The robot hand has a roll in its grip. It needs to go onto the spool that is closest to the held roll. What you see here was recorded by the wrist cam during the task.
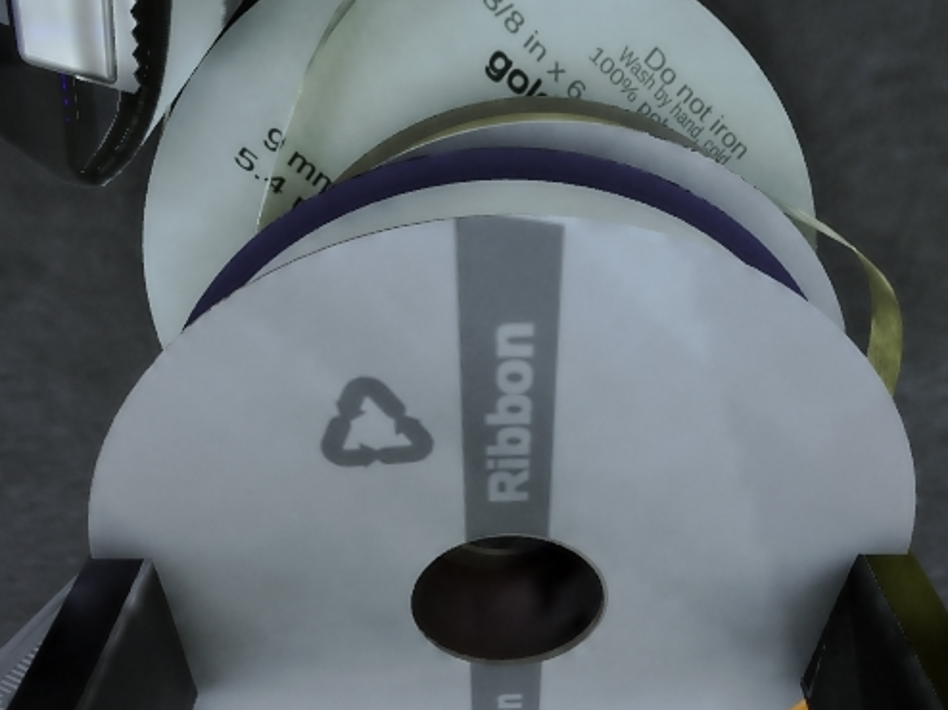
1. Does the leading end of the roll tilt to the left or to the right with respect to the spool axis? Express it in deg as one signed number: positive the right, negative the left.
-1.4

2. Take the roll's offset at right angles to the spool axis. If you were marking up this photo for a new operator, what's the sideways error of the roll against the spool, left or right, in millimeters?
Left, 5.2 mm

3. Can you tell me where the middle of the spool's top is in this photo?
(540, 447)

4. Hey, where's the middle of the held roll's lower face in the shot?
(503, 490)

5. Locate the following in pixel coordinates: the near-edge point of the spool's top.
(529, 118)

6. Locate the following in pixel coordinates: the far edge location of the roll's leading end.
(518, 683)

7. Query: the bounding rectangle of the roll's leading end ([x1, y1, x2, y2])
[166, 150, 832, 683]

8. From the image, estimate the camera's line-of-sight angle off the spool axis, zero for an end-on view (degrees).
35.9 degrees

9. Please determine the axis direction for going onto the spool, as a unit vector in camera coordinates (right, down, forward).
[-0.01, -0.60, 0.80]

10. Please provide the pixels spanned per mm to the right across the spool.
7.2

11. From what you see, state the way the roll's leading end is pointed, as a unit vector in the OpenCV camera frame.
[-0.04, -0.61, 0.79]

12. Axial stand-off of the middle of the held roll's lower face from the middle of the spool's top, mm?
8.9 mm
